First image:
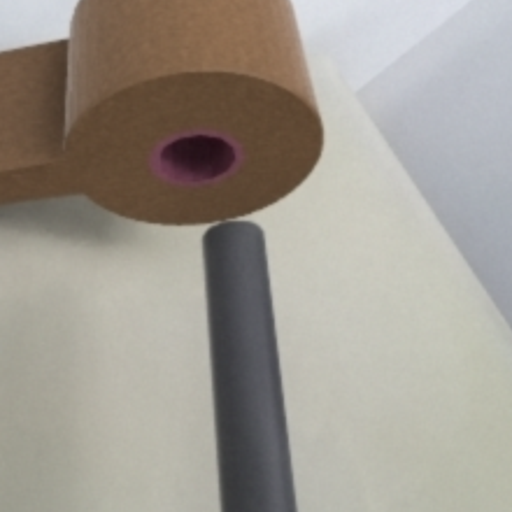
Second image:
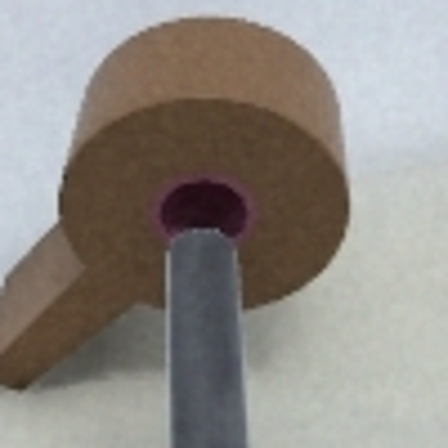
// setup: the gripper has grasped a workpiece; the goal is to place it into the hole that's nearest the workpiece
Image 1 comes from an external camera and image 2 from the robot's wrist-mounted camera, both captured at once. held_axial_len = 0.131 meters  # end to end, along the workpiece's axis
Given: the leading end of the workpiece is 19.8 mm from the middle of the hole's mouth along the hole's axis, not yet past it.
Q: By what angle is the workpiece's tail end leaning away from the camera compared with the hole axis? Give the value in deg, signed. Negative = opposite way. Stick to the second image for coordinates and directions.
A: 6.4
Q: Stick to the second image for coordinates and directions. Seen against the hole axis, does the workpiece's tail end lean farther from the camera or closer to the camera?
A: Farther
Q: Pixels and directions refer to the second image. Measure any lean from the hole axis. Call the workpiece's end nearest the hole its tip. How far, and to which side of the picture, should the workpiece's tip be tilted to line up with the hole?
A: 4.0° to the right
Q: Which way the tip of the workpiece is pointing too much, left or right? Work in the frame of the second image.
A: It points too much to the left.
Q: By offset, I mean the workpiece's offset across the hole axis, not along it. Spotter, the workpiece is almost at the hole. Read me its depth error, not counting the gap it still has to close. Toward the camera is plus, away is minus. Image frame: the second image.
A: +7.4 mm
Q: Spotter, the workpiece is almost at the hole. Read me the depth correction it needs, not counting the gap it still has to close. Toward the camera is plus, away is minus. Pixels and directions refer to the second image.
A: -7.4 mm
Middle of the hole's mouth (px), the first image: (196, 159)
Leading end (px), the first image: (232, 229)
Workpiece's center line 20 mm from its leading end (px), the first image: (243, 344)
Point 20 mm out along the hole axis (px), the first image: (205, 248)
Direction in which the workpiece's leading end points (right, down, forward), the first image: [-0.09, -0.86, 0.50]
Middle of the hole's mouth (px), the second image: (203, 214)
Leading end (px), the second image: (201, 247)
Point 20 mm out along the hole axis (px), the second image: (199, 281)
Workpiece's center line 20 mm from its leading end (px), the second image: (204, 337)
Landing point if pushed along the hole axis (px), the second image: (205, 182)
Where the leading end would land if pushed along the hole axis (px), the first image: (221, 140)
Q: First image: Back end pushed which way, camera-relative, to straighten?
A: Toward the camera.
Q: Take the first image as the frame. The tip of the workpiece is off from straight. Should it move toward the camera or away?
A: away
